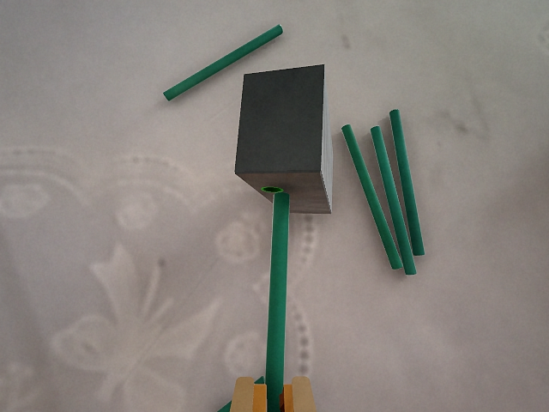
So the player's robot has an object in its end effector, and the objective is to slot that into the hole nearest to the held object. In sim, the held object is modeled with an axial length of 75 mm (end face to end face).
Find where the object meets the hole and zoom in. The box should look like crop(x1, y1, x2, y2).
crop(220, 140, 340, 260)
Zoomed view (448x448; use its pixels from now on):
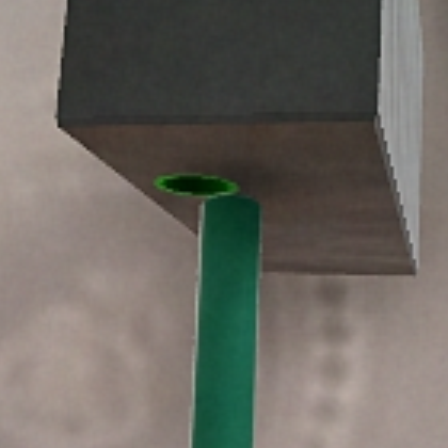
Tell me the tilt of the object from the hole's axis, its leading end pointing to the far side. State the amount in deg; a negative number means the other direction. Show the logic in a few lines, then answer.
If it were straight, the object would be seen about 77° from end-on
It's seen about 74° from end-on
Its tail end leans 77 - 74 = 3° to the near side, so its leading end points to the far side
Answer: 3
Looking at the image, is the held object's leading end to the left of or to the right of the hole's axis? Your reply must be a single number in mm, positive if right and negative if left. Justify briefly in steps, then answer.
Leading end at (231, 201), hole at (196, 185)
Gap along the axis ≈ 1.9 mm
Pushed straight in, it lands at (232, 179)
Its miss has a component of 35.9 px right
Scale that way ≈ 11.7 px/mm
Offset = 35.9 / 11.7 = 3.1 mm
Answer: 3.1
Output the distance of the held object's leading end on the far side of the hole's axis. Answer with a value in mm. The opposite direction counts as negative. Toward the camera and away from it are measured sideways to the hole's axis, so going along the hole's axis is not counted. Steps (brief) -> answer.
Leading end at (231, 201), hole at (196, 185)
Gap along the axis ≈ 1.9 mm
Pushed straight in, it lands at (232, 179)
Its miss has a component of 8.5 px to the near side
Scale that way ≈ 2.88 px/mm
Offset = 8.5 / 2.88 = 3.0 mm
Answer: -3.0
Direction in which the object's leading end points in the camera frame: [0.04, -0.97, 0.23]
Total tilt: 3°
